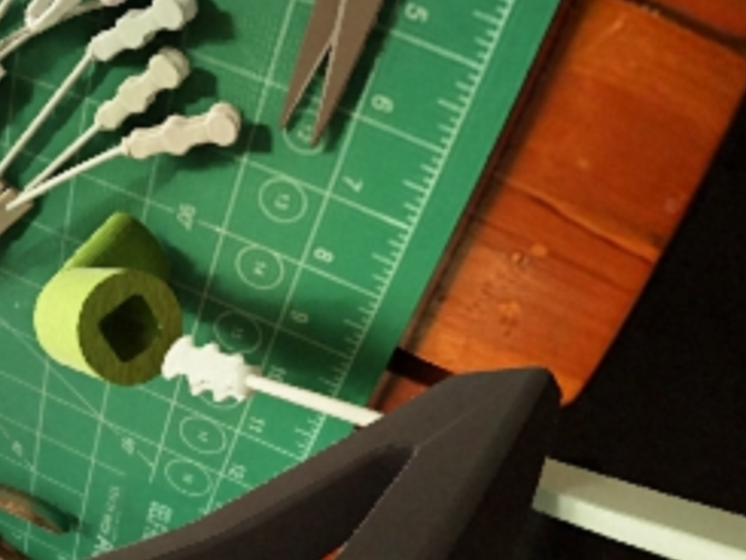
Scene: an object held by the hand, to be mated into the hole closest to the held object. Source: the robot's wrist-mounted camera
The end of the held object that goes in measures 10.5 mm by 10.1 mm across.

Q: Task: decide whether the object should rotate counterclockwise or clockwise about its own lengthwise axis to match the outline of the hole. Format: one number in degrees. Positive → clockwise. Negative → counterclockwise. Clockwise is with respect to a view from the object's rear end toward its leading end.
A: 23

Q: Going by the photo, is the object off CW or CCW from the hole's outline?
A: It's off 23° CCW.

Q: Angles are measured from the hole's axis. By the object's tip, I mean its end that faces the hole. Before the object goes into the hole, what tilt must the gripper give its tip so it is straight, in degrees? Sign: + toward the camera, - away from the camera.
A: +2°

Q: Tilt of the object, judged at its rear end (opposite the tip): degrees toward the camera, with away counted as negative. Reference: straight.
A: 2°

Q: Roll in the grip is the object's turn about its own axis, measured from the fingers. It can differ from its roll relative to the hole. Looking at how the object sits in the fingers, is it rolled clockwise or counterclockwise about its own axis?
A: counterclockwise

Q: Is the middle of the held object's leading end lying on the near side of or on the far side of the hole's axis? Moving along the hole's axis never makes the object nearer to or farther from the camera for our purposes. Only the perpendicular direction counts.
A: far side
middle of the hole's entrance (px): (131, 328)
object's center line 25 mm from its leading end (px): (237, 379)
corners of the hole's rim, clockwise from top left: (95, 323), (138, 290), (166, 333), (124, 366)
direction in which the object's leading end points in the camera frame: [-0.45, -0.12, 0.89]
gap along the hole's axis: 25 mm
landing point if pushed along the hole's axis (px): (140, 351)
